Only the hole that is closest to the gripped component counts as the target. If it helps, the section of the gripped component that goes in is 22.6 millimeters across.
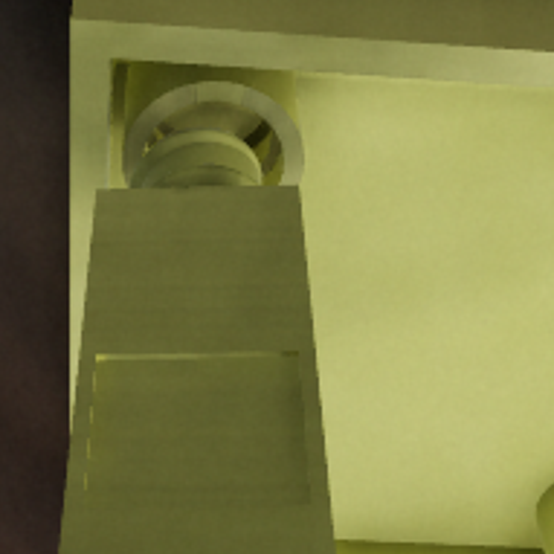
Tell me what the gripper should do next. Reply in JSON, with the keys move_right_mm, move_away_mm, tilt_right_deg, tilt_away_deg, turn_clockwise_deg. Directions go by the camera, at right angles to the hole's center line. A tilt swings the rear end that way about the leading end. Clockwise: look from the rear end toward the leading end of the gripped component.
{"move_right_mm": 2.2, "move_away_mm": 2.8, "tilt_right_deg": 1, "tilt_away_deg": 1, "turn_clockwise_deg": 0}
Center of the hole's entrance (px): x=213, y=165
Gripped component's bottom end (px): x=200, y=177
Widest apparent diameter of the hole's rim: 142 px
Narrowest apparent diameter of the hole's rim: 122 px
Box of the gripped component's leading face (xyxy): [140, 123, 261, 227]
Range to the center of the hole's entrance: 21.9 cm
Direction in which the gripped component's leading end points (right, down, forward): [0.00, -0.74, 0.68]
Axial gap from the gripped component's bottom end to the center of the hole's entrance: 8 mm
